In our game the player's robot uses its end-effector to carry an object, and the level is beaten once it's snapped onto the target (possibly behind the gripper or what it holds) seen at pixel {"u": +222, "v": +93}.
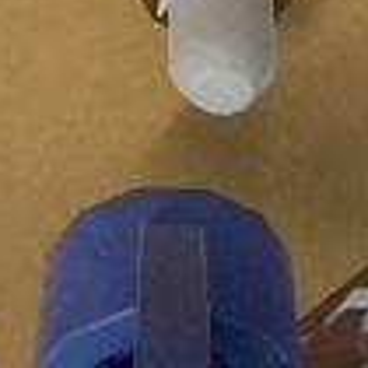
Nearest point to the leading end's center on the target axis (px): [223, 128]

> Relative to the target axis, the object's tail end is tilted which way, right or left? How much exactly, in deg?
0 deg

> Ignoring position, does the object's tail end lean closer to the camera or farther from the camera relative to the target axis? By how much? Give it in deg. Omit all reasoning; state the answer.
5 deg closer

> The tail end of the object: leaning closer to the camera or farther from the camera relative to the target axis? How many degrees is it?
5 deg closer
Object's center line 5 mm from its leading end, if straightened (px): [167, 328]
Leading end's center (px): [168, 273]
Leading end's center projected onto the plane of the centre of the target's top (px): [169, 237]
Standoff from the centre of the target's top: 3.6 mm

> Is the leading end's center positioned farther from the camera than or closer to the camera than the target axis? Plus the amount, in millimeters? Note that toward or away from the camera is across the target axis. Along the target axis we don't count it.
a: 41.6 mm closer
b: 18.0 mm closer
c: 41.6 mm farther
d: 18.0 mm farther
d
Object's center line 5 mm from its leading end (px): [167, 324]
